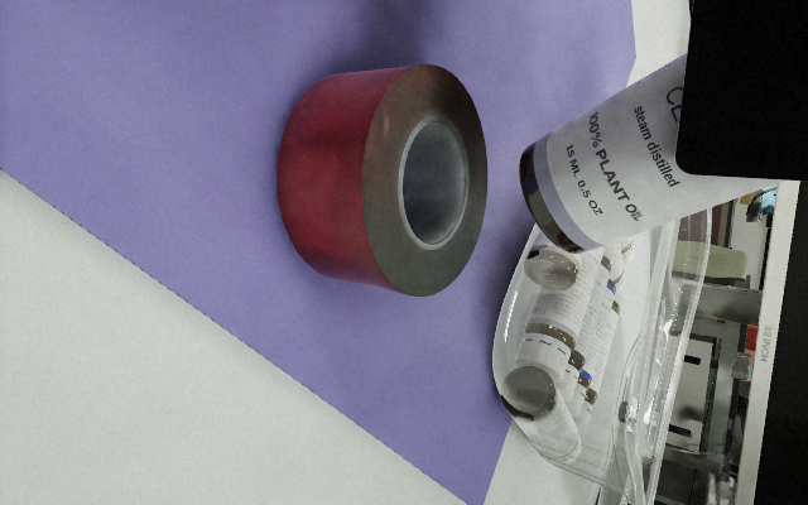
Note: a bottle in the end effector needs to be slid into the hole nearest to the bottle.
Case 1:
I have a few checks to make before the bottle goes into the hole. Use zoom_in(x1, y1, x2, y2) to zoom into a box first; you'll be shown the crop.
zoom_in(390, 30, 760, 400)
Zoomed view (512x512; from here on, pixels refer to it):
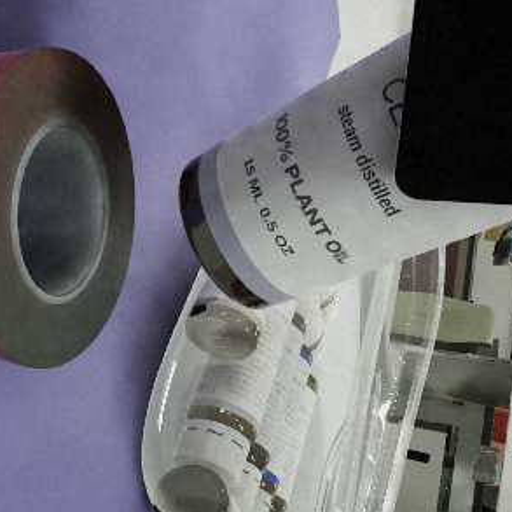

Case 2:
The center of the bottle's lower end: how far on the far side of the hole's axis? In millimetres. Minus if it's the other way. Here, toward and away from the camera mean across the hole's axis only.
1

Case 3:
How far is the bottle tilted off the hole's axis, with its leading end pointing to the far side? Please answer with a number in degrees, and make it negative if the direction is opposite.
10
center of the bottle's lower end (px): (225, 235)
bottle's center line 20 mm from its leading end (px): (367, 168)
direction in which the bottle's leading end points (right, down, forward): [-0.65, 0.33, 0.69]
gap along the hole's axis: 27 mm
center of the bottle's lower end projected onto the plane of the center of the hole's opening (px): (65, 226)
